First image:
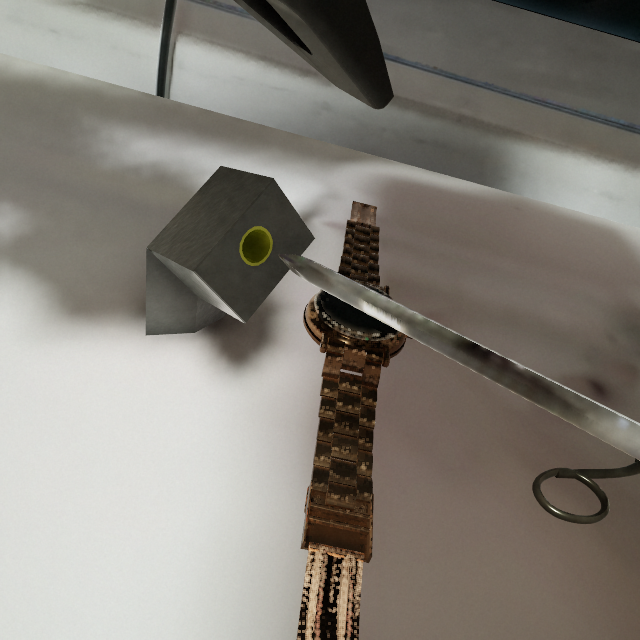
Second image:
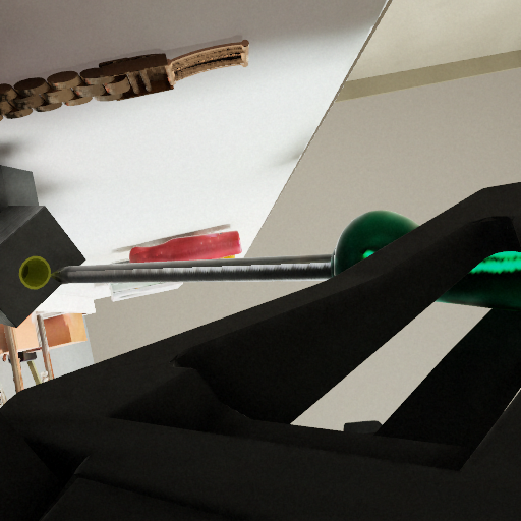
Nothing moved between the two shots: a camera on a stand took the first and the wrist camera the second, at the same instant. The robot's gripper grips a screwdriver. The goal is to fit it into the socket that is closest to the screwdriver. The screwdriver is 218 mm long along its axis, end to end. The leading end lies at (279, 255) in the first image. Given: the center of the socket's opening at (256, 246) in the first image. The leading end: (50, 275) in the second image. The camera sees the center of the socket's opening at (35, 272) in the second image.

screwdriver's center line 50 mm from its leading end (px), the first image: (426, 331)
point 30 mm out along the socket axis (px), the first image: (327, 274)
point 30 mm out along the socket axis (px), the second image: (82, 279)
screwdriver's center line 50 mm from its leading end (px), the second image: (138, 272)
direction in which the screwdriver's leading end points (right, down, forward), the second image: [-0.72, 0.03, 0.69]
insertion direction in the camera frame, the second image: [-0.74, -0.06, 0.67]
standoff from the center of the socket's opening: 10.6 mm
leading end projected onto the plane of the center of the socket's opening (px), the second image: (35, 272)
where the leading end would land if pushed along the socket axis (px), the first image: (256, 246)
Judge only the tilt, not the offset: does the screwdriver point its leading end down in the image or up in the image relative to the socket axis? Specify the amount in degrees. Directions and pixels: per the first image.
up, 4°
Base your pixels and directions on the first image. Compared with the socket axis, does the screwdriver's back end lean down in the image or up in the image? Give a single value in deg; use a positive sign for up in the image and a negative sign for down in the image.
-4
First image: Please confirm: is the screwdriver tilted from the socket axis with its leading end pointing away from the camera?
no
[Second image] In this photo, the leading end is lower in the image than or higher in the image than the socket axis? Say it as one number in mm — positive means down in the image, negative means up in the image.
0.0
